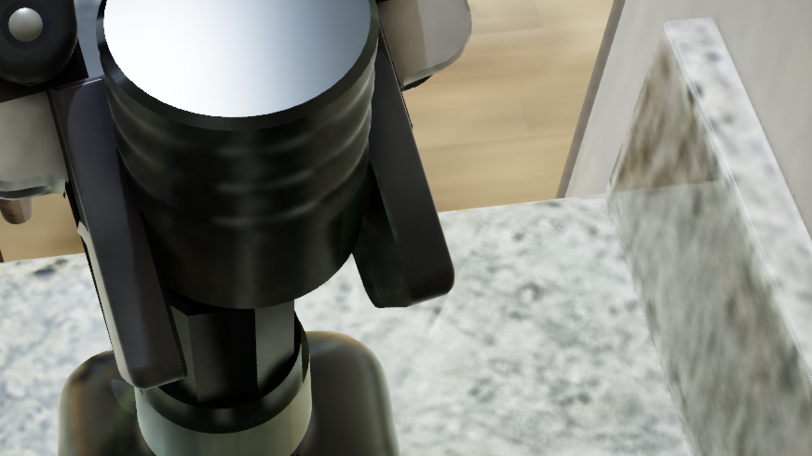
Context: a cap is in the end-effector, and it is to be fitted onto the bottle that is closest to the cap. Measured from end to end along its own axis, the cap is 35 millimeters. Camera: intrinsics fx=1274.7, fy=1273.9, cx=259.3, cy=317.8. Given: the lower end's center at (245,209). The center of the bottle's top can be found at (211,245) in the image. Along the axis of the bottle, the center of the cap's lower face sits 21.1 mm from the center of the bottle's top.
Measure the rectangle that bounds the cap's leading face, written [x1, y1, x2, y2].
[128, 120, 361, 308]

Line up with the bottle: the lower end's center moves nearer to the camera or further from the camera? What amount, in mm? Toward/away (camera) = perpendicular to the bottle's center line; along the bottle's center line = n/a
further, 10 mm

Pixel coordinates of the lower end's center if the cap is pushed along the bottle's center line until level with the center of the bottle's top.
(249,296)

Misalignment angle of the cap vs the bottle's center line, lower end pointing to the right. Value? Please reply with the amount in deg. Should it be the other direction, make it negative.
0

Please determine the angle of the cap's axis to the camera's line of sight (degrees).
36°

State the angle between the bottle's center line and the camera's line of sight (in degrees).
35°
